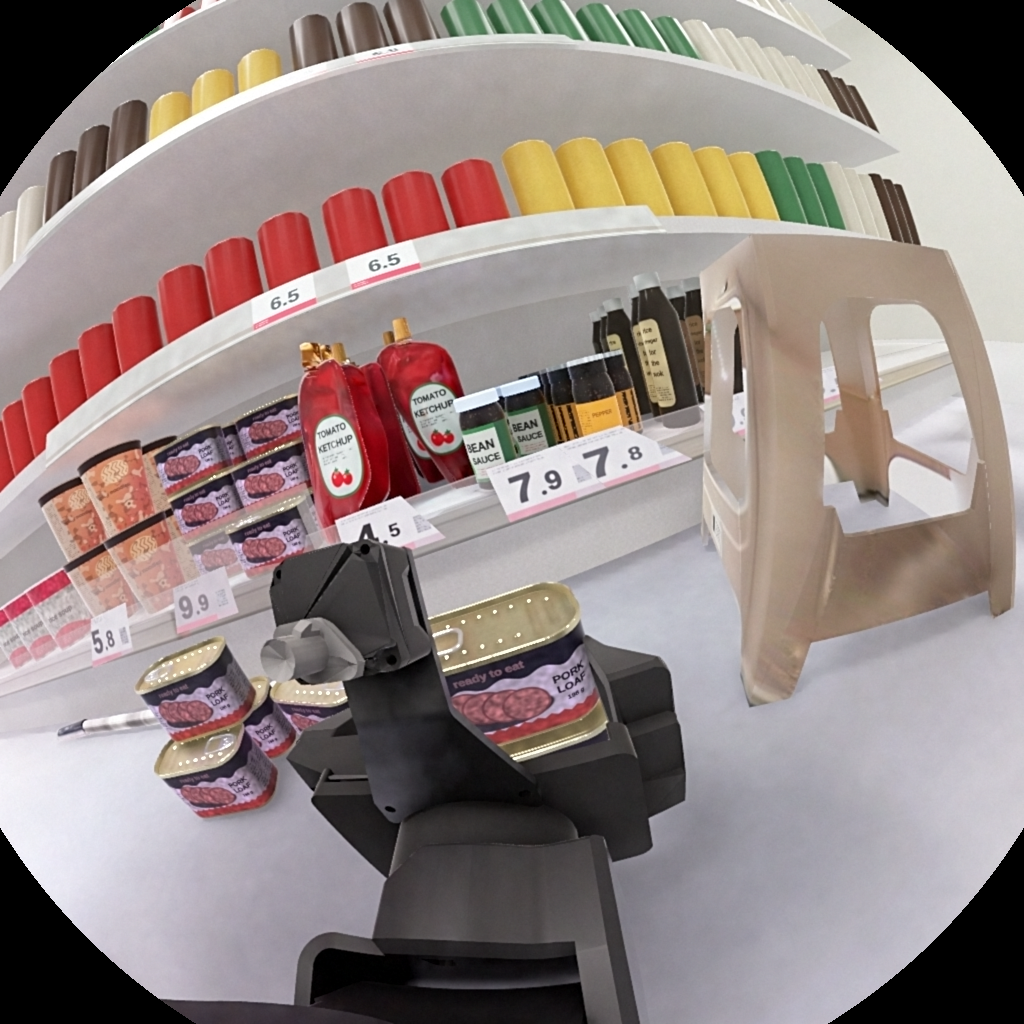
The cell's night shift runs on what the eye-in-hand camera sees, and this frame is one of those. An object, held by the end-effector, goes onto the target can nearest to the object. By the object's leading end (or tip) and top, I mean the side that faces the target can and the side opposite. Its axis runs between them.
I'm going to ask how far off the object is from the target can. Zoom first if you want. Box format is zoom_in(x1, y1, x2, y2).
zoom_in(280, 510, 670, 900)
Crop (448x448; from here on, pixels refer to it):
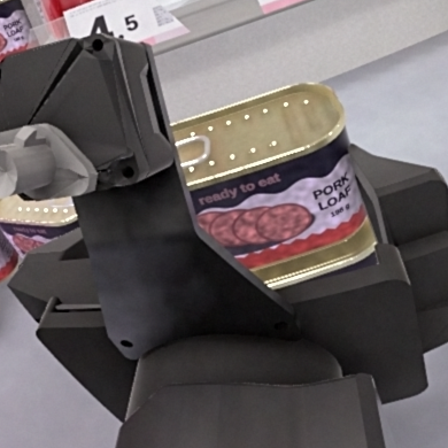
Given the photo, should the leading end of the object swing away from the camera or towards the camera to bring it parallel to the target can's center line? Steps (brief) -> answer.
Leading end at (269, 229)
50 mm back along its center line: (236, 151)
If it were straight, that would be at (237, 152)
The difference has a component of 2.1 px away from the camera
At about 1.23 px/mm, that's 2.1 / 1.23 = 1.7 mm
Its top leans asin(1.7 / 50) = 2° that way, so its leading end points towards the camera
Final answer: Away
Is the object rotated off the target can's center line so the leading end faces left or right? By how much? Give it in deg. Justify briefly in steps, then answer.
Leading end at (269, 229)
50 mm back along its center line: (236, 151)
If it were straight, that would be at (237, 152)
The difference has a component of 1.1 px left
At about 2.28 px/mm, that's 1.1 / 2.28 = 0.5 mm
Its top leans asin(0.5 / 50) = 1° that way, so its leading end points right
Final answer: 1° right
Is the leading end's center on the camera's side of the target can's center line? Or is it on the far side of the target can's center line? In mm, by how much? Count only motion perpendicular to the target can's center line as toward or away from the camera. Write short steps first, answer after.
Leading end at (269, 229), target can at (279, 237)
Gap along the axis ≈ 1.9 mm
Pushed straight on, it lands at (270, 232)
Its miss has a component of 8.5 px away from the camera
Scale that way ≈ 1.38 px/mm
Offset = 8.5 / 1.38 = 6.2 mm
Final answer: 6.2 mm to the far side
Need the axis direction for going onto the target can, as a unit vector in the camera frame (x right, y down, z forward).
[0.28, 0.91, 0.29]
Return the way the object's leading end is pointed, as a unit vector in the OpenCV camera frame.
[0.30, 0.92, 0.26]
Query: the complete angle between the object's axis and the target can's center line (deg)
2
